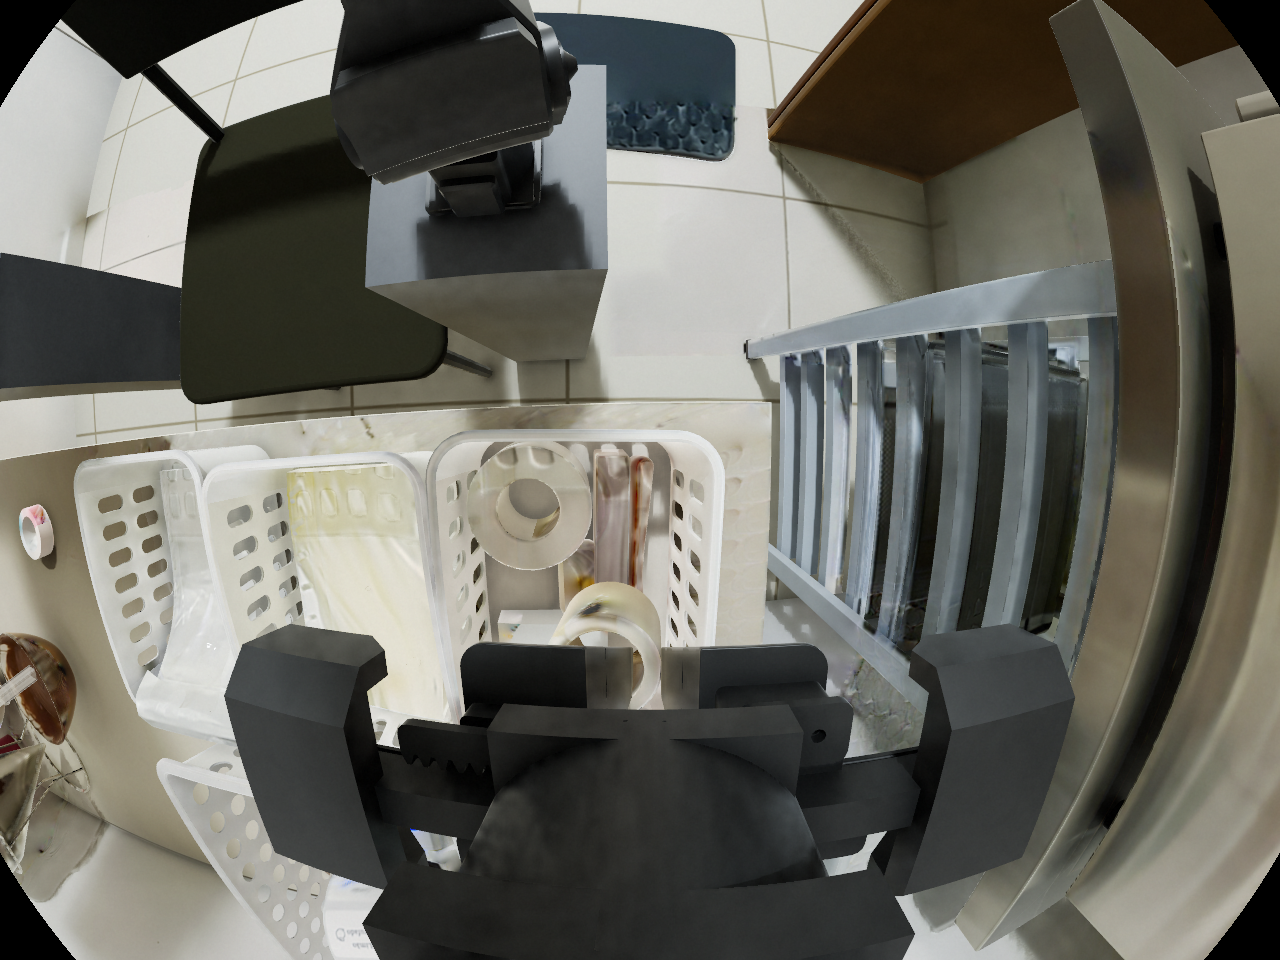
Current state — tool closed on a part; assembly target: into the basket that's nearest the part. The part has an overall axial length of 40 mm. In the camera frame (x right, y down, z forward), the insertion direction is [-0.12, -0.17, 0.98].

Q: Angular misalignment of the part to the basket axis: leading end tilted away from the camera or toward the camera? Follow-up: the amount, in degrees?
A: 6 degrees away
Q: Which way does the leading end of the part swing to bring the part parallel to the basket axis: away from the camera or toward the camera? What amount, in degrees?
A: 6 degrees toward
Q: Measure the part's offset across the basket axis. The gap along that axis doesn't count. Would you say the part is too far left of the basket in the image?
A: No
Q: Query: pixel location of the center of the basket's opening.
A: (577, 621)
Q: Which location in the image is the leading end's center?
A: (611, 628)
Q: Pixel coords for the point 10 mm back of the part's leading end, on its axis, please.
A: (609, 637)
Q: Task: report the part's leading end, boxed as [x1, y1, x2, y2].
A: [563, 581, 660, 671]
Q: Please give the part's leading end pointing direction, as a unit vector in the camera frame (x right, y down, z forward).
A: [0.03, -0.07, 1.00]
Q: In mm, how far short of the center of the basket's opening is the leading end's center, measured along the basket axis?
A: 11 mm
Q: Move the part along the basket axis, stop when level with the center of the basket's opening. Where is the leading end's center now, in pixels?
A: (609, 617)
